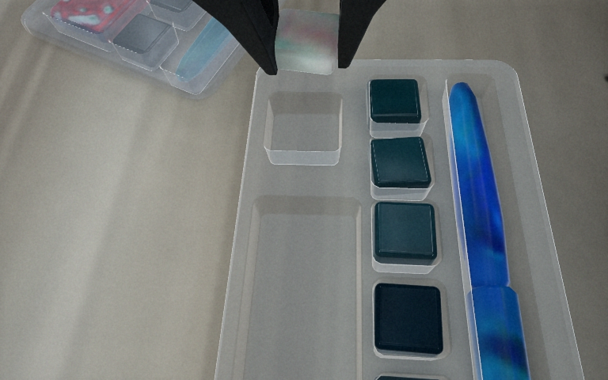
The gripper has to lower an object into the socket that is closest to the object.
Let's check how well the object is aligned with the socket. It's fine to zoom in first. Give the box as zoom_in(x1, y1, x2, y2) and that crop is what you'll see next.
zoom_in(170, 0, 390, 220)
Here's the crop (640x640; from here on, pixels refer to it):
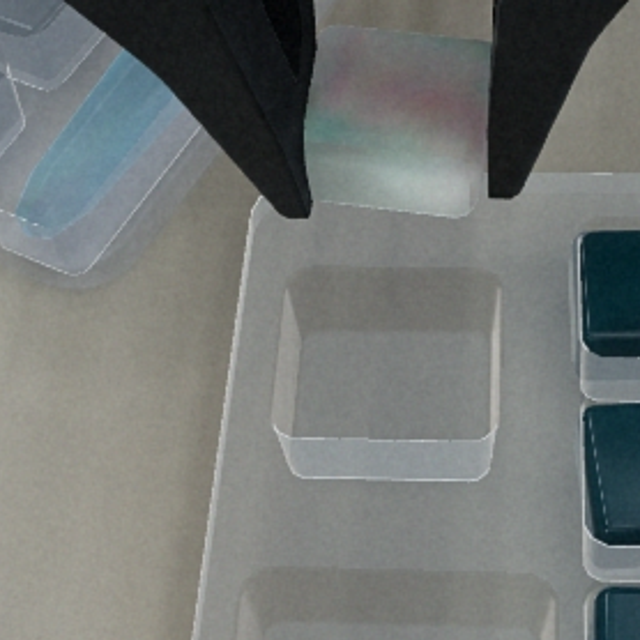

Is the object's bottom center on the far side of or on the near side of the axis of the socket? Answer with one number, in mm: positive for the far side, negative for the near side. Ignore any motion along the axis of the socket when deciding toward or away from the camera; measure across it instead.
4.1

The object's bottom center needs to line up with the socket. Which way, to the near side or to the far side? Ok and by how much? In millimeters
near side, 4.1 mm

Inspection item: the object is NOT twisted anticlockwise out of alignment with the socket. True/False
True

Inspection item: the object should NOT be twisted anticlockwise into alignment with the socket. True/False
False

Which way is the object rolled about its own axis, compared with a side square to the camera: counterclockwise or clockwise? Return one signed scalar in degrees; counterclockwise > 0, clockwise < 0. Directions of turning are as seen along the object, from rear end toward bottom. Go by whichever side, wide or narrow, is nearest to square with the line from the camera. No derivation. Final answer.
-15

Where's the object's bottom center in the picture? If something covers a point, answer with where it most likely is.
(397, 154)

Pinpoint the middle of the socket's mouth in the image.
(388, 350)

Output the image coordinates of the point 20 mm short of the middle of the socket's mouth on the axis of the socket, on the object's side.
(379, 246)

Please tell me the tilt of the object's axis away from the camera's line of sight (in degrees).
46°

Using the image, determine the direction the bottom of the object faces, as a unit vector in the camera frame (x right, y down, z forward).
[0.06, 0.48, 0.88]

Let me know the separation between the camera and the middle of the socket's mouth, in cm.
17.1 cm

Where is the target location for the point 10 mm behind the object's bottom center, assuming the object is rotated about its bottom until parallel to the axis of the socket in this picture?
(392, 84)

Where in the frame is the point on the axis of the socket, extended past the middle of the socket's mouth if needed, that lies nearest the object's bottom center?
(373, 184)
